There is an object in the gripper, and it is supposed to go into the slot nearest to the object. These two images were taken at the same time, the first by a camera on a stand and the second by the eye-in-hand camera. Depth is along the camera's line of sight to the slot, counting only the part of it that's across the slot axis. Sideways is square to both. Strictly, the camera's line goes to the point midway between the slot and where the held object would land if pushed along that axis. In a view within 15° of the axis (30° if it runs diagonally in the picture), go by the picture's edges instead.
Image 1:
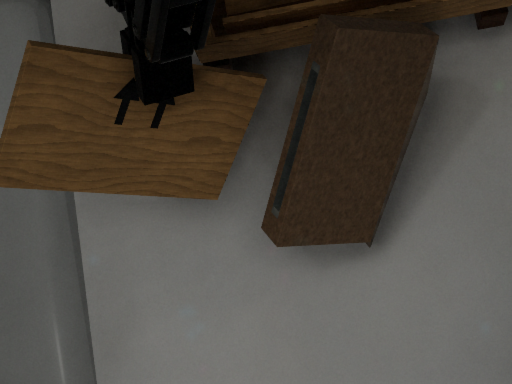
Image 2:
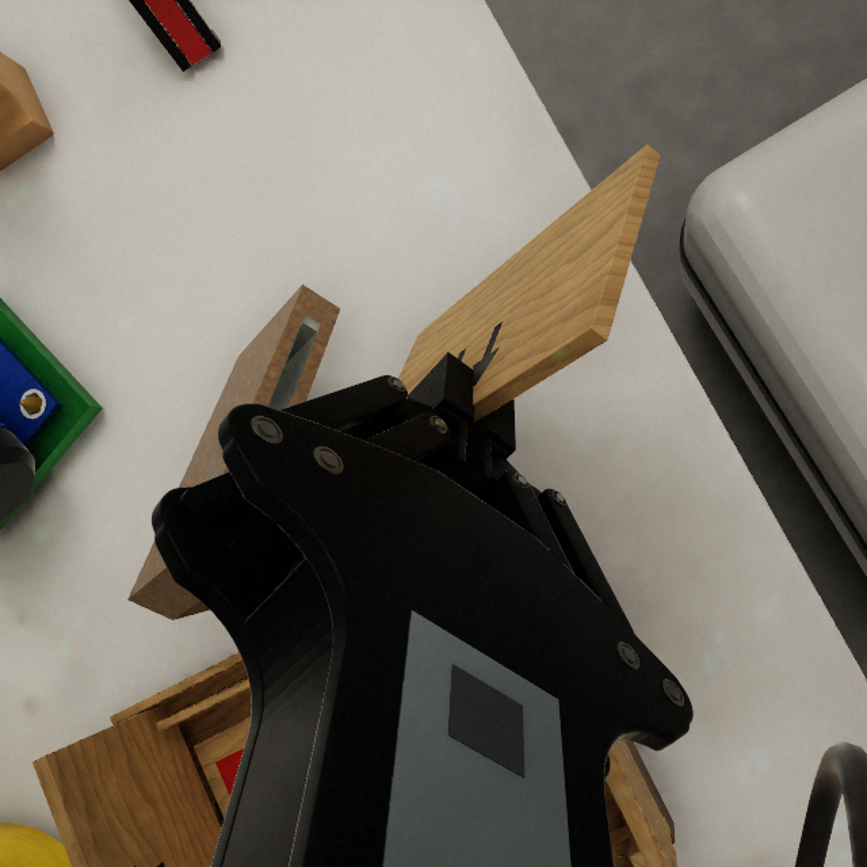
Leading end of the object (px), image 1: [239, 139]
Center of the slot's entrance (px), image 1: [294, 142]
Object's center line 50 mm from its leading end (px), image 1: [119, 126]
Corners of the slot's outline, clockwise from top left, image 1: [311, 68], [318, 73], [279, 212], [273, 205]
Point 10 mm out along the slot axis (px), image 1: [270, 142]
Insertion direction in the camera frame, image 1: [0.87, -0.02, 0.49]
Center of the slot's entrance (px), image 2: [279, 402]
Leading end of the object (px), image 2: [391, 408]
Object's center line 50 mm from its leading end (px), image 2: [503, 326]
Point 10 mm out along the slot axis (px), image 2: [298, 385]
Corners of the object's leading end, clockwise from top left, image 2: [418, 334], [429, 342], [361, 492], [348, 484]
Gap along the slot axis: 5.7 mm
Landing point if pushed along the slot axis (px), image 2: [380, 417]
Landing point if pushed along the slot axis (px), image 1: [252, 139]
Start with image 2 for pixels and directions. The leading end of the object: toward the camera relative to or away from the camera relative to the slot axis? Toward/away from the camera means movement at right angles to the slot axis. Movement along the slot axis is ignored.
Away
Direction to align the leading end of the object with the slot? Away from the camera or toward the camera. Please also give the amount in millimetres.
Toward, 22.7 mm
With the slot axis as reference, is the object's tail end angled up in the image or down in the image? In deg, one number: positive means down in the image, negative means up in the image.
1
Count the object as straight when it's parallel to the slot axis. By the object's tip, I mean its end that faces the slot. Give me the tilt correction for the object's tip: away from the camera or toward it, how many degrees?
Toward the camera, 6°
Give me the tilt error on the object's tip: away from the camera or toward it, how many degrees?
Away from the camera, 6°
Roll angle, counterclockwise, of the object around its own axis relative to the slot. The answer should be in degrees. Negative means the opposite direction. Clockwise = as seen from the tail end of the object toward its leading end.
-5
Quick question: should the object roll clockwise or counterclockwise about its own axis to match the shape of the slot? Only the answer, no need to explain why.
Counterclockwise
